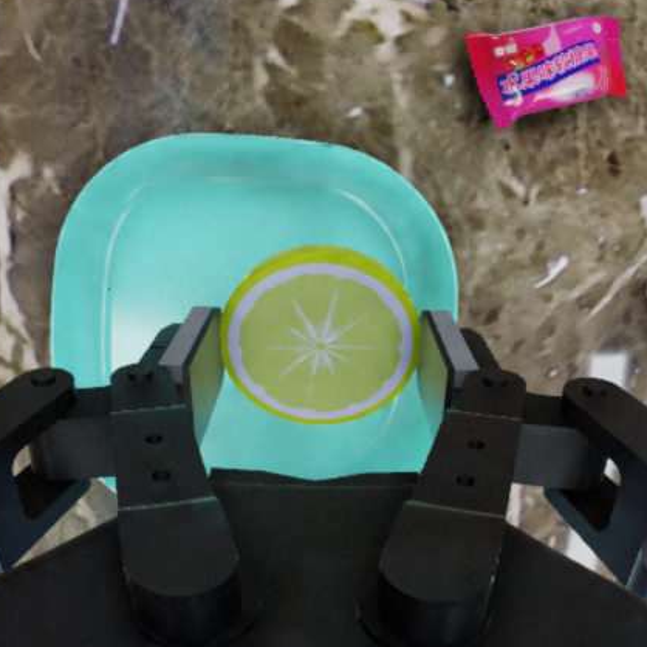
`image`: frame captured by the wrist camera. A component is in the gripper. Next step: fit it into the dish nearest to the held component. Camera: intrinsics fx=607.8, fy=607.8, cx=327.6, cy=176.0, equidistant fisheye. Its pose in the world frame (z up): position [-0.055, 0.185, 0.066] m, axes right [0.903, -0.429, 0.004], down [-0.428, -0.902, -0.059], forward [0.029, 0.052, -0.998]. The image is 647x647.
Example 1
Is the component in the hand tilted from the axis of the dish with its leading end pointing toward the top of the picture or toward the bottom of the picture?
up
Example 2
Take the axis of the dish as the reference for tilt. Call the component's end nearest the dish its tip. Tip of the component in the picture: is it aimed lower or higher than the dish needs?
higher
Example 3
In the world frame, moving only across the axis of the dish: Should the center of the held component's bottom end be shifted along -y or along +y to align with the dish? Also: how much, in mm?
+y, 0.3 mm
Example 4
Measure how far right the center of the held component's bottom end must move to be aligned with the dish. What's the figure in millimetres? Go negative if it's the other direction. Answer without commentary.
-24.4
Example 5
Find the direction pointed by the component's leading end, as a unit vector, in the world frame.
[0.15, 0.29, -0.95]
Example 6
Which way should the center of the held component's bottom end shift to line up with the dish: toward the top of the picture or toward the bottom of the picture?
down
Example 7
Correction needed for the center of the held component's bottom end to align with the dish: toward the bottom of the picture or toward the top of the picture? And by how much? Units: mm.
down, 11.2 mm
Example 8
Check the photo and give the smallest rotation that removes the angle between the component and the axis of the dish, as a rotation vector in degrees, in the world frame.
[-17, 9, 0]
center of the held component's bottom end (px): (320, 330)
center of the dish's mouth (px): (243, 347)
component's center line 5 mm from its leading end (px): (320, 340)
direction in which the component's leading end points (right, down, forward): [0.01, -0.27, 0.96]
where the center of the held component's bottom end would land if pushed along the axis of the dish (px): (321, 313)
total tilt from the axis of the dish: 19°
